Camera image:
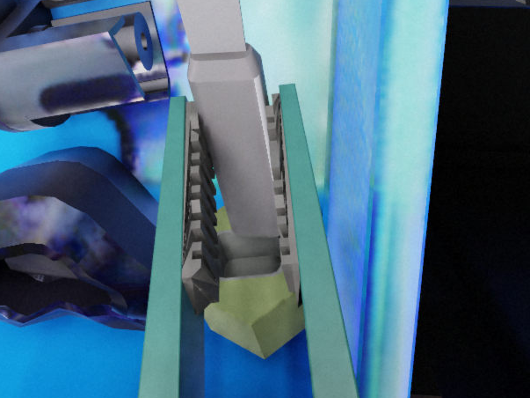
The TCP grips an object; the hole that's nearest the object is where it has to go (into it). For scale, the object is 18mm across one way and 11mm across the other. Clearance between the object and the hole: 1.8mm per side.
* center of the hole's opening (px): [246, 252]
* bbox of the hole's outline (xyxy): [213, 227, 282, 279]
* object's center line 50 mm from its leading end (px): [237, 123]
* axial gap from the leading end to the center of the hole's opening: 4.1 mm
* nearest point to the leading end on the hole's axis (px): [244, 247]
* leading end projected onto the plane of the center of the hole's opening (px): [262, 231]
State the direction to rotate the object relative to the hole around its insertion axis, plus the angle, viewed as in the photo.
counterclockwise, 7.2°
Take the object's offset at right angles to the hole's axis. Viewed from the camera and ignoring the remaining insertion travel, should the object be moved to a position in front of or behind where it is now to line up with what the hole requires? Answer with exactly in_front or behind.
in_front
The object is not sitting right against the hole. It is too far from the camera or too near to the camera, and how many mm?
Too far from the camera, by 5.1 mm.
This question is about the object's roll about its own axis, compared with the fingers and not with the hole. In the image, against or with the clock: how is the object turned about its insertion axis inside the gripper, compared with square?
with the clock
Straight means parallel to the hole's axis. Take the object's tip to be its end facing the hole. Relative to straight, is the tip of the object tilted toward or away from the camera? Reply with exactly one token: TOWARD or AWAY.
TOWARD
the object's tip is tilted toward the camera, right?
yes
